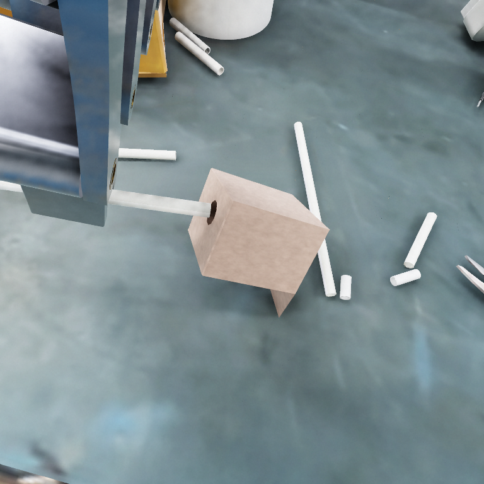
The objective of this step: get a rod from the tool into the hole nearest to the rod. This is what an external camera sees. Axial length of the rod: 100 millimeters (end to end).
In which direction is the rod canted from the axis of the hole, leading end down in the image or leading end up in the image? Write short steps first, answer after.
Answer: Leading end at [210, 210]
50 mm back along its center line: [67, 190]
If it were straight, that would be at [63, 169]
The difference has a component of 20.0 px down in the image
At about 3.01 px/mm, that's 20.0 / 3.01 = 6.6 mm
Its tail end leans asin(6.6 / 50) = 8° that way, so its leading end points up in the image
Answer: up
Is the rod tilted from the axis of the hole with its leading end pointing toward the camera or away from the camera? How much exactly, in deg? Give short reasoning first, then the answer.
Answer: If it were straight, the rod would be seen about 73° from end-on
It's seen about 86° from end-on
Its tail end leans 86 - 73 = 13° away from the camera, so its leading end points toward the camera
Answer: toward, 13 deg
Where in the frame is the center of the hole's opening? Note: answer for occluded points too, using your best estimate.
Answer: [211, 212]
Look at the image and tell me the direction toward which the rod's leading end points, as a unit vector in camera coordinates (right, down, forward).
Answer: [0.98, 0.12, 0.16]
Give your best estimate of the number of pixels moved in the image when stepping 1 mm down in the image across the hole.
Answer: 2.7
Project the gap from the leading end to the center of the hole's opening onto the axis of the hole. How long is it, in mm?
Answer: 0.8 mm
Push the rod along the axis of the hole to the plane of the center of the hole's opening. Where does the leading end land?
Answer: [212, 211]
